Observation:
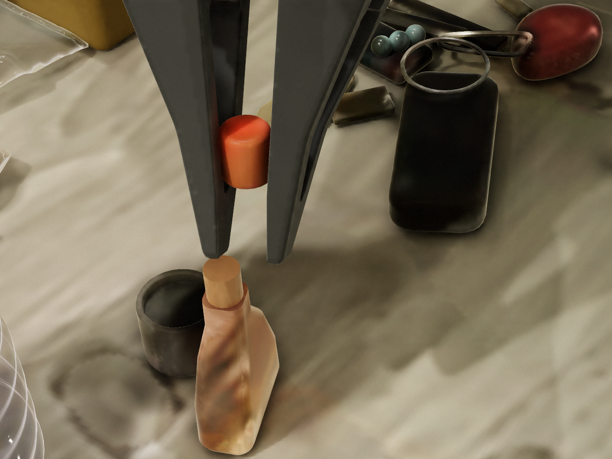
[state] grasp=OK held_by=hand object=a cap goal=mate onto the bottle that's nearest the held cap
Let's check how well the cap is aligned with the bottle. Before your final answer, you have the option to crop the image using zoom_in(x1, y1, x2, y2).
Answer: zoom_in(150, 80, 370, 300)
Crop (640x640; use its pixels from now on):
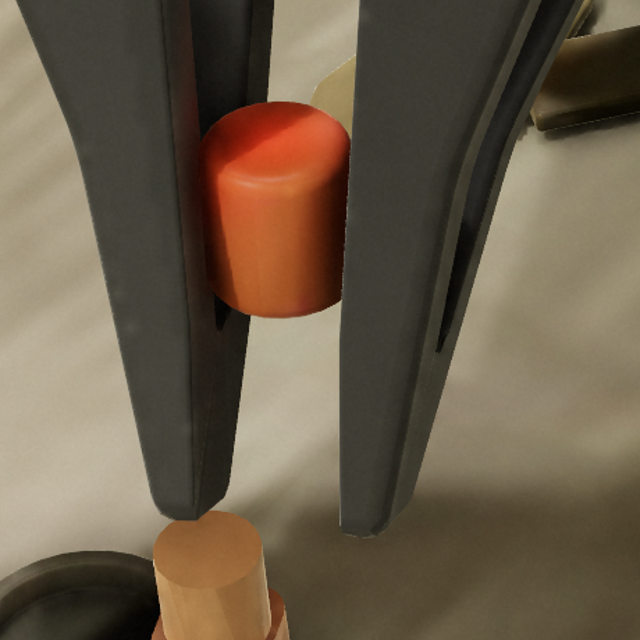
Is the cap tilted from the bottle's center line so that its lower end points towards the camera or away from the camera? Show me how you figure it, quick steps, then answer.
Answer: If it were straight, the cap would be seen about 48° from end-on
It's seen about 52° from end-on
Its upper end leans 52 - 48 = 4° away from the camera, so its lower end points towards the camera
So: Towards
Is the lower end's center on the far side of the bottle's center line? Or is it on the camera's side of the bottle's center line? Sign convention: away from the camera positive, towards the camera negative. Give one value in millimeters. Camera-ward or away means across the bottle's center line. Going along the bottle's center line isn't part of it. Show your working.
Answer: Lower end at [285, 276], bottle at [207, 549]
Gap along the axis ≈ 32.0 mm
Pushed straight on, it lands at [317, 555]
Its miss has a component of 19.8 px towards the camera
Scale that way ≈ 8.46 px/mm
Offset = 19.8 / 8.46 = 2.3 mm
So: -2.3
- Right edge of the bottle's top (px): [262, 542]
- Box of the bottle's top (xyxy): [152, 510, 261, 589]
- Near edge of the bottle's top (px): [211, 589]
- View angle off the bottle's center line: 44°
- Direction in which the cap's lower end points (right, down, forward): [0.04, 0.76, 0.65]
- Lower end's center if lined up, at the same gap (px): [168, 270]
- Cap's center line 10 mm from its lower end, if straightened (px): [275, 180]
